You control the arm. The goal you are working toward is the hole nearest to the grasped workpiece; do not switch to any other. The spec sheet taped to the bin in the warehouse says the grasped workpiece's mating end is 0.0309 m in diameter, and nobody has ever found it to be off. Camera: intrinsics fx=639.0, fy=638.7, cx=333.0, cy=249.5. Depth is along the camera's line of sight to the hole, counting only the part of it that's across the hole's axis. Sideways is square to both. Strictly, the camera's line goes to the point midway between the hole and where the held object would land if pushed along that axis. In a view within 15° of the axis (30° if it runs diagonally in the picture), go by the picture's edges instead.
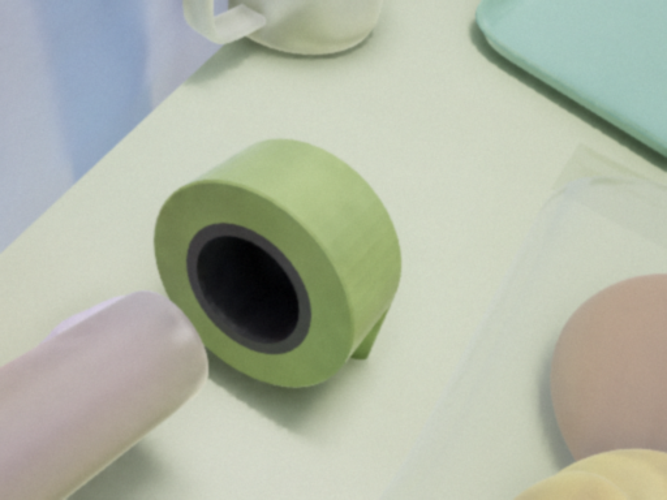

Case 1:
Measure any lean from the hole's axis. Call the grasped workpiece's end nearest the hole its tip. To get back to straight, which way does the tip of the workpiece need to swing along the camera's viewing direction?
Away from the camera

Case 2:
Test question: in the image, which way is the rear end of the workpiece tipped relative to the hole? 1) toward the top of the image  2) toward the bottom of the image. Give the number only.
1

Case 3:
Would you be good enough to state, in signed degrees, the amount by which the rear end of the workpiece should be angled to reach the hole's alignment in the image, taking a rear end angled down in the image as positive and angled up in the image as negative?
+6°

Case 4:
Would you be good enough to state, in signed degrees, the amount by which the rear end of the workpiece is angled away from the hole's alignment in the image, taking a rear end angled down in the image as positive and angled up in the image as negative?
-6°

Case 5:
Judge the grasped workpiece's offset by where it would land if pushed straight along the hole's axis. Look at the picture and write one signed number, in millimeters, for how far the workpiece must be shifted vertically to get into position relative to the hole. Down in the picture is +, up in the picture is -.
+3.7 mm

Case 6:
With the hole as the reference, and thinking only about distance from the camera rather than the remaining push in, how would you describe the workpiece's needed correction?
Closer to the camera
